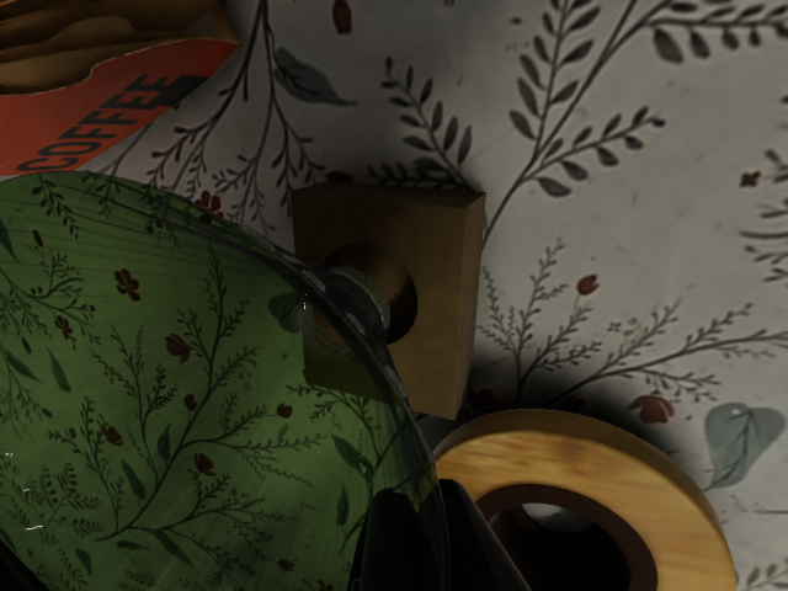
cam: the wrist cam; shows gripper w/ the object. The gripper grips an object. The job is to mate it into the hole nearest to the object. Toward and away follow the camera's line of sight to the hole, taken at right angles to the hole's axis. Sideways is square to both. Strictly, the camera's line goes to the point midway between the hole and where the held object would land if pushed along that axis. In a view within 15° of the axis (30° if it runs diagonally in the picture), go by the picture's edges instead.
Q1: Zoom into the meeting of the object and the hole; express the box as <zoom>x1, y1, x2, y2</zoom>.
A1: <zoom>60, 121, 530, 591</zoom>
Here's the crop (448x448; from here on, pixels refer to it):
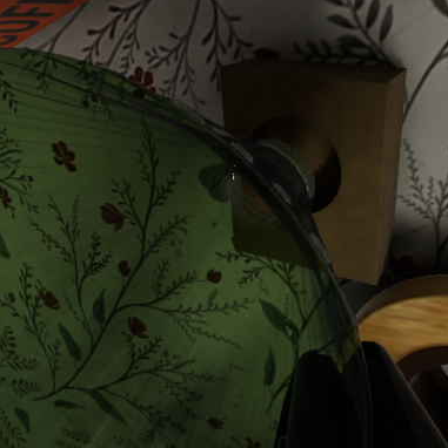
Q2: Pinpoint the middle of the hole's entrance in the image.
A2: (291, 167)
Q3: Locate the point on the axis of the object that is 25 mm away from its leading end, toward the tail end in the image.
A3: (237, 212)
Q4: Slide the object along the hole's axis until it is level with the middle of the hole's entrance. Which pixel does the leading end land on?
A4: (283, 173)
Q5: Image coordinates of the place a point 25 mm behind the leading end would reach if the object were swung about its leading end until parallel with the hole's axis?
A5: (230, 215)
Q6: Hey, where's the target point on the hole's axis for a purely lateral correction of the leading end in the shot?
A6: (281, 175)
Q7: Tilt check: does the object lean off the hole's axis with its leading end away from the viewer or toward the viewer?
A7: Away
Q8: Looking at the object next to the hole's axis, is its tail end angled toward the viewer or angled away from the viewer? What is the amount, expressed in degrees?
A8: 6 degrees toward
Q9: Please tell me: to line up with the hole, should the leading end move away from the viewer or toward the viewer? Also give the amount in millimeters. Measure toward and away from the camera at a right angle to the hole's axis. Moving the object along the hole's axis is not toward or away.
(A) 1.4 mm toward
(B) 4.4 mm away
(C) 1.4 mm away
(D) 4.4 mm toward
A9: D
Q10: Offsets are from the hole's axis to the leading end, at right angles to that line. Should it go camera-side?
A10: Yes.
